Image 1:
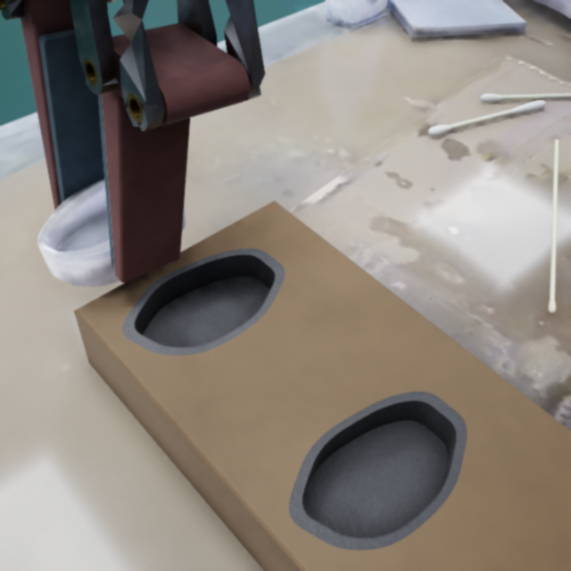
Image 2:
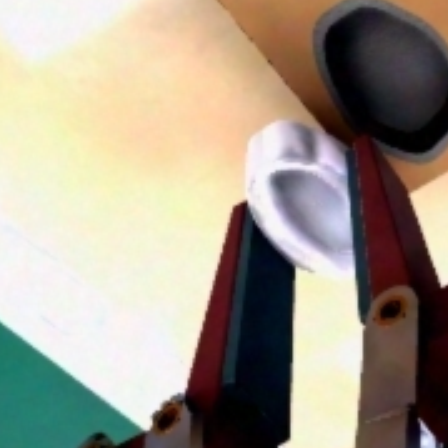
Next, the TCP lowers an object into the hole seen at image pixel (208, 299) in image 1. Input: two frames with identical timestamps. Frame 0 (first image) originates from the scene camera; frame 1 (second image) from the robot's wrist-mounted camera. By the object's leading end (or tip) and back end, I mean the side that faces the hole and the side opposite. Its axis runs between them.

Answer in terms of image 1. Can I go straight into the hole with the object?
No. Swing the object's back end 3° right, pivoting on its leading end. Move the object 25.3 mm right and 23.1 mm closer to the camera. Then push it straight in.
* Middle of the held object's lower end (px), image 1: [121, 245]
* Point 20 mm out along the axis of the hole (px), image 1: [205, 255]
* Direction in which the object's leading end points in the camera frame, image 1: [0.00, 0.66, 0.75]
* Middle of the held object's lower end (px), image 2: [316, 183]
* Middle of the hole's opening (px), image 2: [394, 83]
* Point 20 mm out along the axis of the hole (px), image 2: [410, 125]
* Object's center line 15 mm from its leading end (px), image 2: [321, 222]
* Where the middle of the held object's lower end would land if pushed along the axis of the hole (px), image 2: [314, 169]
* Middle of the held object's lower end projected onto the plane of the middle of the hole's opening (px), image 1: [123, 257]
